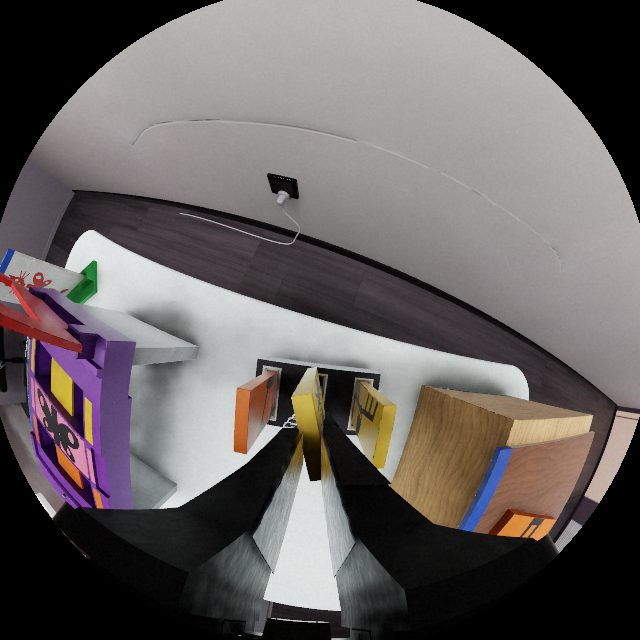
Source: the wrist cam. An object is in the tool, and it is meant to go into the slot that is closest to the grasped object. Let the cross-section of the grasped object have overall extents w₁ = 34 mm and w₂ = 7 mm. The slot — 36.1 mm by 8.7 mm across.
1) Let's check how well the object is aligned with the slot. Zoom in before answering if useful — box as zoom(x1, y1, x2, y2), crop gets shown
zoom(260, 330, 400, 470)
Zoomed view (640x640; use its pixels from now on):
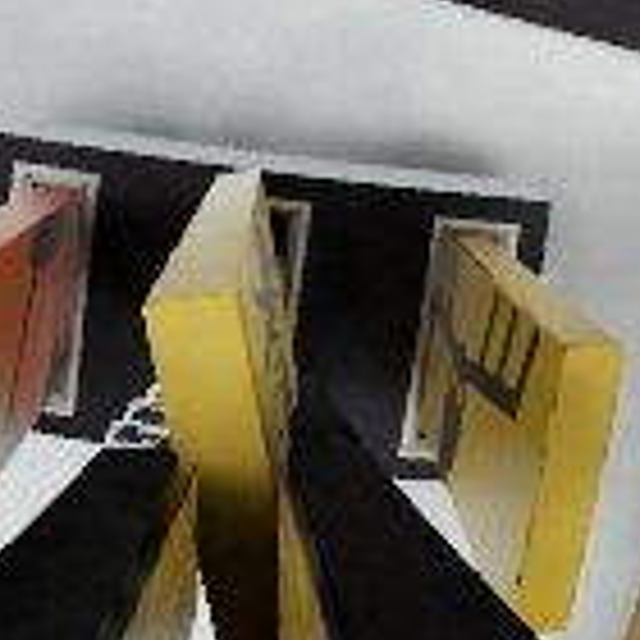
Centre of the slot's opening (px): (251, 323)
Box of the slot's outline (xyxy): [206, 205, 297, 434]
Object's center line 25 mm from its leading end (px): (252, 311)
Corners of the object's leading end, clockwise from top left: (216, 175), (259, 168), (296, 372), (253, 379)

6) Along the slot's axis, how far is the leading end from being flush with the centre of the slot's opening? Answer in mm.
Unclear from nearly end-on: about 0 to 3 mm. A look from the side would help.
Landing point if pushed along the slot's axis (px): (256, 275)
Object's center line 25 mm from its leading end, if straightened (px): (254, 313)

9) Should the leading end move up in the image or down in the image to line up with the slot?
Down

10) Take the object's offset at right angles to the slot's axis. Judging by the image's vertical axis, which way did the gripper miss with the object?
Up

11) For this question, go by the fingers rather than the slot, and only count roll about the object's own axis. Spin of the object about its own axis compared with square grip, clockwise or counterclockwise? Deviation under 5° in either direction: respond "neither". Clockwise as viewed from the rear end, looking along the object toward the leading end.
Counterclockwise

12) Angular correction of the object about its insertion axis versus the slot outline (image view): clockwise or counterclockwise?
clockwise

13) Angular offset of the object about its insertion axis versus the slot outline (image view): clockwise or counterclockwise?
counterclockwise

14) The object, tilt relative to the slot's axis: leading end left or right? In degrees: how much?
0°

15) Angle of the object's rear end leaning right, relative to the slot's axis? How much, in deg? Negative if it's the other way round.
0
